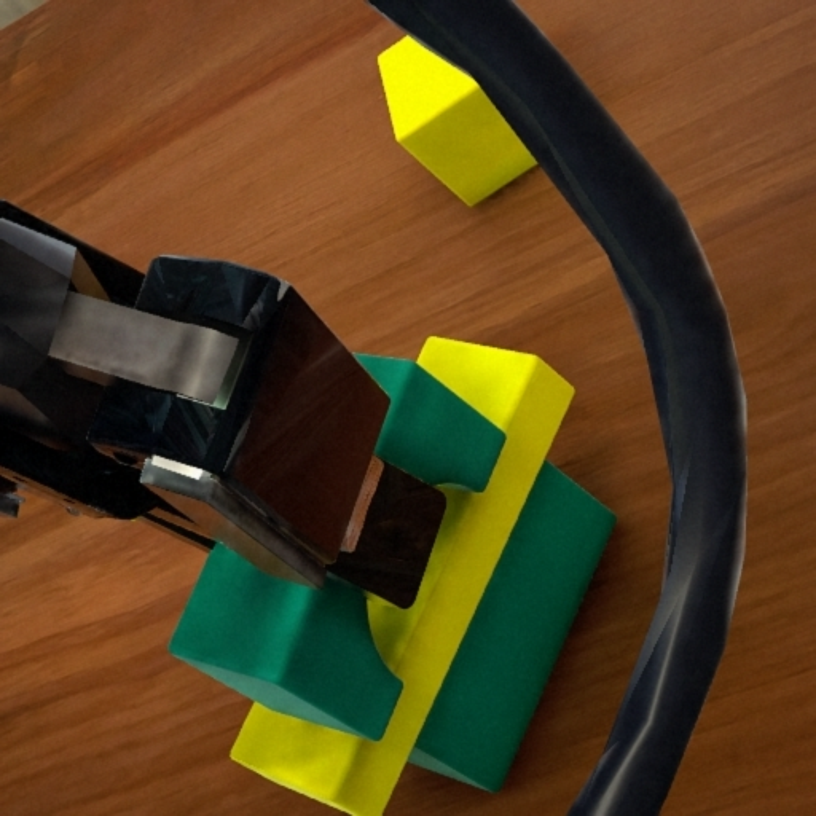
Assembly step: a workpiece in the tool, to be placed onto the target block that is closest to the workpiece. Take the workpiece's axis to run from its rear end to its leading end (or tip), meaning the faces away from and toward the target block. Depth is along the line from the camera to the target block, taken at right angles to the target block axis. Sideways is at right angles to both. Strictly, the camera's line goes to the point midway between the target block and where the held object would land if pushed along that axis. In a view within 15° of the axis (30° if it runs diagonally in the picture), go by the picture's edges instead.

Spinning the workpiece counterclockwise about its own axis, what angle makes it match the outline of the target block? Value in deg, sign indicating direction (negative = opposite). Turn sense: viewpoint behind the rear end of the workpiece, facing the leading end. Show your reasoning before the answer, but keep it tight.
Across its leading end, its midline runs from [326, 728] to [453, 426]
Matched to the target block, that would run from [319, 725] to [459, 427]
So it's rolled about 3° counterclockwise
Answer: -3

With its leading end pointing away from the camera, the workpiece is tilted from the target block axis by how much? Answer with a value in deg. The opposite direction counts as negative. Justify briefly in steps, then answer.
If it were straight, the workpiece would be seen about 45° from end-on
It's seen about 46° from end-on
Its rear end leans 46 - 45 = 1° farther from the camera, so its leading end points closer to the camera
Answer: -1

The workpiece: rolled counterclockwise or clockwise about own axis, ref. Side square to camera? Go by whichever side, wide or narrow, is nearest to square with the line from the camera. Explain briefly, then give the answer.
Across its leading end, its midline runs from [326, 728] to [453, 426]
Square to the camera, that would run from [298, 713] to [482, 436]
So it's rolled about 15° counterclockwise
Answer: counterclockwise

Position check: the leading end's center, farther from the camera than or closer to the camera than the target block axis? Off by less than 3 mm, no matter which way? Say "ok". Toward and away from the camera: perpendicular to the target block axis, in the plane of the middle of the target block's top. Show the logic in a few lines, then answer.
Leading end at [390, 574], target block at [381, 555]
Gap along the axis ≈ 4.0 mm
Pushed straight on, it lands at [403, 582]
Its miss has a component of 34.2 px closer to the camera
Scale that way ≈ 3.83 px/mm
Offset = 34.2 / 3.83 = 8.9 mm
Answer: closer
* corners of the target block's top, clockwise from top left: [426, 332], [539, 353], [331, 801], [223, 756]
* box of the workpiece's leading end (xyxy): [271, 417, 511, 745]
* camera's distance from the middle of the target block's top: 40.3 cm
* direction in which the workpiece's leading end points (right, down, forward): [0.59, 0.45, 0.67]
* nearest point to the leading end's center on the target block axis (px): [368, 546]
